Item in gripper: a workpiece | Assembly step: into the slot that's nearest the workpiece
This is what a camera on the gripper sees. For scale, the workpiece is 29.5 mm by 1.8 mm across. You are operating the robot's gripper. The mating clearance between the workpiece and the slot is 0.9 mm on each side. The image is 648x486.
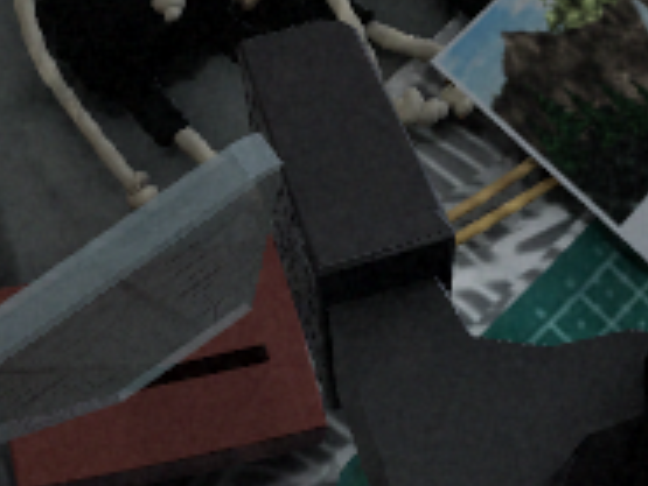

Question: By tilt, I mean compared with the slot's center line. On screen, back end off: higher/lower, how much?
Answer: Lower, 13°
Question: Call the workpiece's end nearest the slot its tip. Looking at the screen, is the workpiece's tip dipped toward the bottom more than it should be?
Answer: No
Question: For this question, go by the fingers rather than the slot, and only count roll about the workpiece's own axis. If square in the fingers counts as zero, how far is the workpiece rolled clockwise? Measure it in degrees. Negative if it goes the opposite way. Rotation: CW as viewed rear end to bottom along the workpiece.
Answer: -21
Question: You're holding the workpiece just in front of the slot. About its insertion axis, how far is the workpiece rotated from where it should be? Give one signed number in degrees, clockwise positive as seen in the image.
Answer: -23°
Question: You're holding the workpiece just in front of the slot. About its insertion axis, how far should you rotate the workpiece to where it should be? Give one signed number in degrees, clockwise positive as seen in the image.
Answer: +23°
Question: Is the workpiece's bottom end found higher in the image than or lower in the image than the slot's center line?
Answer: Higher
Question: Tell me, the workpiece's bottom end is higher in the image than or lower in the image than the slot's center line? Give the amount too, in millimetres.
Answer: Higher, 2.4 mm
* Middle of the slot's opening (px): (187, 370)
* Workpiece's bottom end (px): (184, 352)
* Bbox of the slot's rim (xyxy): [105, 343, 270, 396]
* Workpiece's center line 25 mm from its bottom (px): (177, 351)
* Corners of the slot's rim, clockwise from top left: (105, 378), (265, 343), (270, 361), (108, 396)
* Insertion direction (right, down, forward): [-0.03, 0.52, 0.86]
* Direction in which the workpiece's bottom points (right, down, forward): [-0.03, 0.31, 0.95]
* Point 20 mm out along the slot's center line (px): (182, 346)
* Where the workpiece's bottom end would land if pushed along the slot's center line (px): (186, 358)
